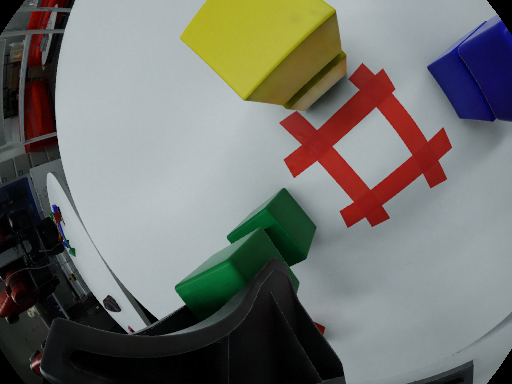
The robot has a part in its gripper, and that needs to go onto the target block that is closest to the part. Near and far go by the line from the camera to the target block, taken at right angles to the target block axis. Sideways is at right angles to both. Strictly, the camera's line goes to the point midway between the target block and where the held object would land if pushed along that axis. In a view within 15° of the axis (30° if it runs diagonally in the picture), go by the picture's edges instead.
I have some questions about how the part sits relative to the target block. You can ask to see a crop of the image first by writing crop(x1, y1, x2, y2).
crop(180, 160, 340, 320)
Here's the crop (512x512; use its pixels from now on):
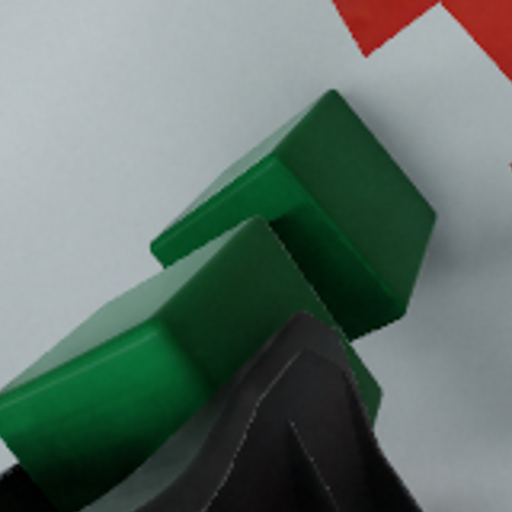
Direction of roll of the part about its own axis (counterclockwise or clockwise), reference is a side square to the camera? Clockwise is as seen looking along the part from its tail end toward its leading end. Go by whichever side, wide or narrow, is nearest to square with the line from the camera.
Clockwise
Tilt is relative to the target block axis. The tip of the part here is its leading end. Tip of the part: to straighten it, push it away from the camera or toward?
Toward
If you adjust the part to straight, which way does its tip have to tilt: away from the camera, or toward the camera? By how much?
Toward the camera, 12 degrees
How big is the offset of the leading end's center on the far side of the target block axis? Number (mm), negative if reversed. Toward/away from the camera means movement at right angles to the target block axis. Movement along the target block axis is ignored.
5.5
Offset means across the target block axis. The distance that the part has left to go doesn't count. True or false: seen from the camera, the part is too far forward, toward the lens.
False
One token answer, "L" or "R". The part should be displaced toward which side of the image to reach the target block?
L
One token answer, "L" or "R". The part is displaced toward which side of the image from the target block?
R
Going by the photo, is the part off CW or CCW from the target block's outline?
It's off 4° CW.
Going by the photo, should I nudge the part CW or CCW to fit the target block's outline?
Nudge it 4° CCW.
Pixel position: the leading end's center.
(238, 349)
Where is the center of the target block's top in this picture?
(266, 284)
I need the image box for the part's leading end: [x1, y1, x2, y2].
[105, 210, 388, 457]
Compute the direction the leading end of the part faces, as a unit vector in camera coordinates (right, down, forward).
[0.34, -0.17, 0.93]
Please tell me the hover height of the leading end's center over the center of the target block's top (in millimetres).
17.5 mm
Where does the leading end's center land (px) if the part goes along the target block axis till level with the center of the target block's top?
(268, 305)
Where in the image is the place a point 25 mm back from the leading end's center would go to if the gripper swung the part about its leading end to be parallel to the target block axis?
(187, 423)
